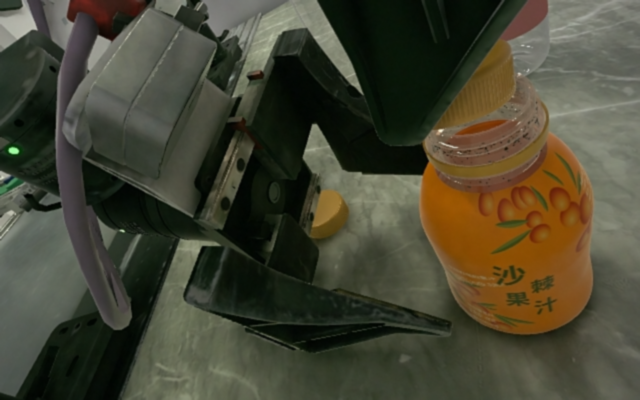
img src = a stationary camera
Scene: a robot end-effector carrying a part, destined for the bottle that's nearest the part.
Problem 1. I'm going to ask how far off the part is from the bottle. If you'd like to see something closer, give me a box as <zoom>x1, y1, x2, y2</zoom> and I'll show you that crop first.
<zoom>310, 0, 590, 280</zoom>
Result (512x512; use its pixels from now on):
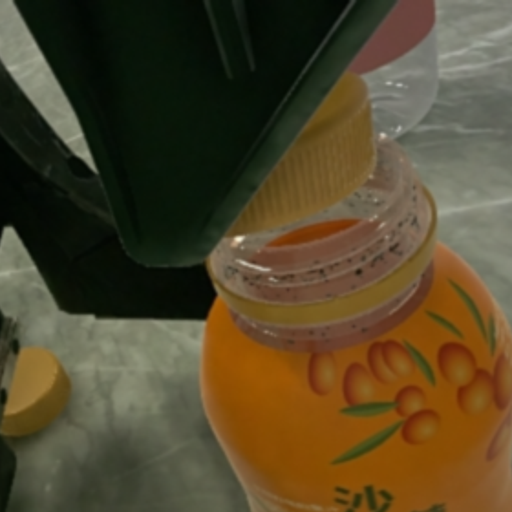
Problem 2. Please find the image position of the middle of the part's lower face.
[249, 183]
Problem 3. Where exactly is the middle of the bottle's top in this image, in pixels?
[301, 187]
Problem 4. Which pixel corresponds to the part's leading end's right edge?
[374, 151]
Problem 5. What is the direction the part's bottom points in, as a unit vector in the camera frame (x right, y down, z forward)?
[0.34, 0.79, 0.51]
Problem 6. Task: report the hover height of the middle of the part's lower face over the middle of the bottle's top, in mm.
5.5 mm
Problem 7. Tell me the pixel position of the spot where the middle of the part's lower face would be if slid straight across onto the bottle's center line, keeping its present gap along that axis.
[295, 162]
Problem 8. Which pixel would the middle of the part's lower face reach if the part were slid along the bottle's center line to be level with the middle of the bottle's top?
[256, 207]
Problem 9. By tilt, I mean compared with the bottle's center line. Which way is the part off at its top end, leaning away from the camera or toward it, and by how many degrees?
Away from the camera, 11.1°
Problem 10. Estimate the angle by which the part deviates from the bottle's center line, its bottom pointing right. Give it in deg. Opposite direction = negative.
-4.8
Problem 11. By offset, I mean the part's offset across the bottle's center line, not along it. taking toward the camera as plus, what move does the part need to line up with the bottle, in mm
-1.8 mm
